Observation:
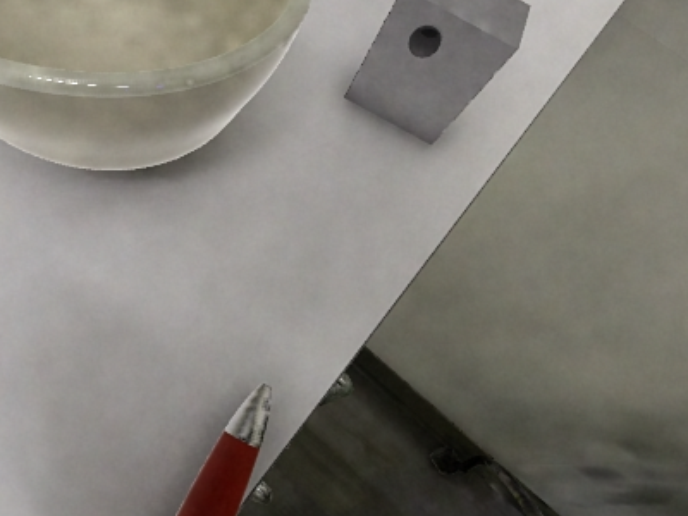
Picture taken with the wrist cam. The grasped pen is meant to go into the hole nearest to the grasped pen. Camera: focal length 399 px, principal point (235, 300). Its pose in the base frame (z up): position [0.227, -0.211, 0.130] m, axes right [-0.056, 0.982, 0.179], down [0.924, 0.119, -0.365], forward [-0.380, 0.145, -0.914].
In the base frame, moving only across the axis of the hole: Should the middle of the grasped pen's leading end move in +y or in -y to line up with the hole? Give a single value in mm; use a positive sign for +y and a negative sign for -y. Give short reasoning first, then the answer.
Move right ≈ -0.1 mm, along [0.39, 0.91, 0.15]
Move away from the camera ≈ -9.1 mm, along [0.06, 0.14, -0.99]
y: -0.1 × 0.91 + -9.1 × 0.14 = -1.4 mm
Answer: -1.4
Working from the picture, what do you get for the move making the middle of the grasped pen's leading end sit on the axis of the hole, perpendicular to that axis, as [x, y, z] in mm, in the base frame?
[-0.6, -1.4, 9.0]
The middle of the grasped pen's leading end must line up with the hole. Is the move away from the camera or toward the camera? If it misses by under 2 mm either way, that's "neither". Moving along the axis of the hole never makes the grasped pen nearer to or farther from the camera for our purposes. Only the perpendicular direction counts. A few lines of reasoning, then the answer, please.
Leading end at (266, 385), hole at (424, 42)
Gap along the axis ≈ 149.1 mm
Pushed straight in, it lands at (414, 64)
Its miss has a component of 24.7 px away from the camera
Scale that way ≈ 2.72 px/mm
Offset = 24.7 / 2.72 = 9.1 mm
Answer: toward
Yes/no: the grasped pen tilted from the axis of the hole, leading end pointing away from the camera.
no
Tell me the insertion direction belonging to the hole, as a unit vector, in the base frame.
[-0.92, 0.40, 0.00]
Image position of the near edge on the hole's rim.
(431, 26)
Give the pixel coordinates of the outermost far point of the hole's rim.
(417, 57)
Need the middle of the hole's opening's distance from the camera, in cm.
20.0 cm
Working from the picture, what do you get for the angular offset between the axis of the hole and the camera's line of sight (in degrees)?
28
